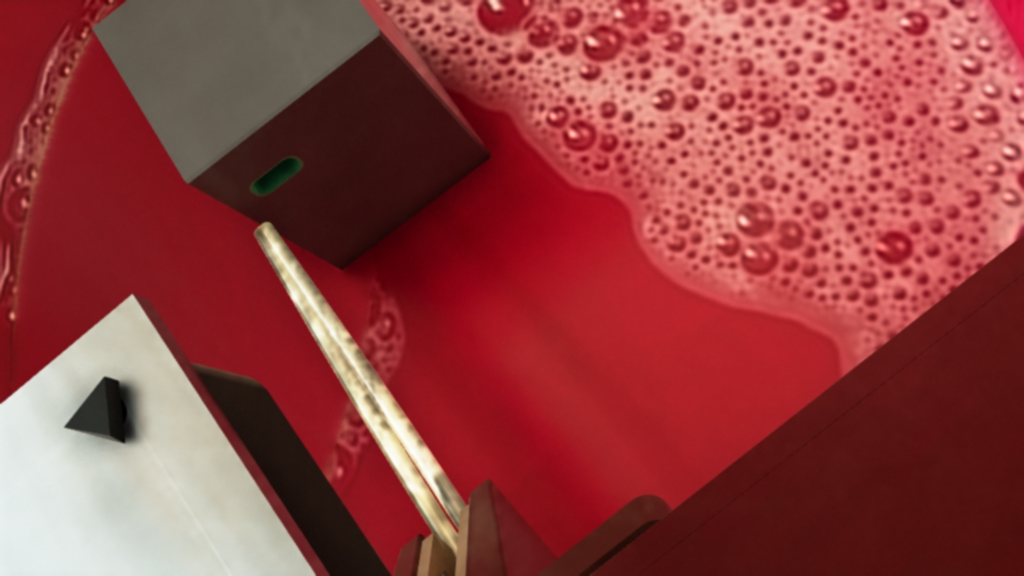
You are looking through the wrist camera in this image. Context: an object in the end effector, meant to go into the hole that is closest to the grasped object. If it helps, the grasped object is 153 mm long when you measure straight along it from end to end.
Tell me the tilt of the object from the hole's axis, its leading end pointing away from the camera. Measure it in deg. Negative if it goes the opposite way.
7

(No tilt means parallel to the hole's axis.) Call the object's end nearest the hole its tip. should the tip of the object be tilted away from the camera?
no

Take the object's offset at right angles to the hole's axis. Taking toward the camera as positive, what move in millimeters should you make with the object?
3.0 mm
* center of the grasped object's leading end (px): (261, 226)
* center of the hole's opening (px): (276, 176)
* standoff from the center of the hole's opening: 4.5 mm
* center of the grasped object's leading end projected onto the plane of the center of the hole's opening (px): (247, 205)
